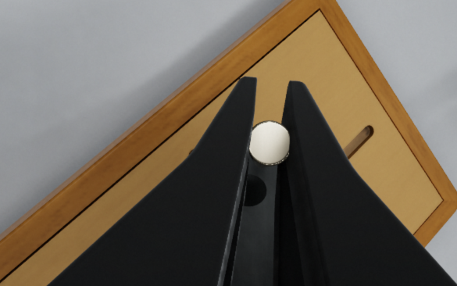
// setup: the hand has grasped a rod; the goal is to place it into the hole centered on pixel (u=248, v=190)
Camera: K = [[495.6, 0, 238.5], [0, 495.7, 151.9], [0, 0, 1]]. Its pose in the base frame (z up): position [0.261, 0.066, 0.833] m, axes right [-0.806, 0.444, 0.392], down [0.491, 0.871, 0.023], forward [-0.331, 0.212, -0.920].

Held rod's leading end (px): (262, 157)
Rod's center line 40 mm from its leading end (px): (269, 143)
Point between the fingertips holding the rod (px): (269, 101)
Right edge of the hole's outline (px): (266, 191)
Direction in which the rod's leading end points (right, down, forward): [0.02, 0.07, 1.00]
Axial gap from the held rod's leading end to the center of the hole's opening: 3.6 mm
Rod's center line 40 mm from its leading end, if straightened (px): (271, 38)
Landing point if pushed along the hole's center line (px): (261, 165)
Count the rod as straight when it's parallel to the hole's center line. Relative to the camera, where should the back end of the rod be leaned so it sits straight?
Away from the camera
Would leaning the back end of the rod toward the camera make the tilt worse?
Yes
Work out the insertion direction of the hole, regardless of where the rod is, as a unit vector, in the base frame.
[0.00, 0.66, -0.75]
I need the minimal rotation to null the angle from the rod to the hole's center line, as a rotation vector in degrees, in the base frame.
[23, -14, -12]
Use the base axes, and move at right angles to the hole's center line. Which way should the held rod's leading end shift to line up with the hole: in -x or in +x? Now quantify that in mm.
+x, 7.1 mm
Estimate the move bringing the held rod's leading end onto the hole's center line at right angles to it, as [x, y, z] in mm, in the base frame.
[7.1, 2.9, 2.5]
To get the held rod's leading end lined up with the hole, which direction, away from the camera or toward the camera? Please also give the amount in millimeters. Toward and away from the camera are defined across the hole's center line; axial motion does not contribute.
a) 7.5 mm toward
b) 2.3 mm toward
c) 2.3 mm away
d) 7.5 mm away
a
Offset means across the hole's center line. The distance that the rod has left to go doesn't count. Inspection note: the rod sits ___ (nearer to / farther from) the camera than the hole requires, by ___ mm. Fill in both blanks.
Farther from, 7.5 mm
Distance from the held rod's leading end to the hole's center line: 8.1 mm
